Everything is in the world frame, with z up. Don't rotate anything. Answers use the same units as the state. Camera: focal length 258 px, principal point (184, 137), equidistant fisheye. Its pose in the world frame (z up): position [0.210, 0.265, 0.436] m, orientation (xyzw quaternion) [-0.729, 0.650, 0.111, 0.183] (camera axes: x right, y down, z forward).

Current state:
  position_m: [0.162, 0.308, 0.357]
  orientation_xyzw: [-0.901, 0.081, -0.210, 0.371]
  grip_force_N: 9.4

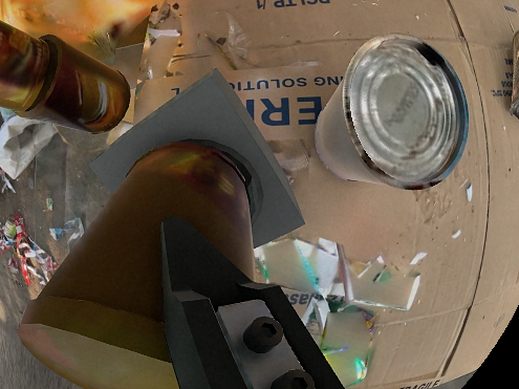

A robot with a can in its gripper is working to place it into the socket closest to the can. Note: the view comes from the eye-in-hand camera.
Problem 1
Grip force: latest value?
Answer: 9.4 N
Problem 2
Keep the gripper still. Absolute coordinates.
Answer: [0.162, 0.308, 0.357]
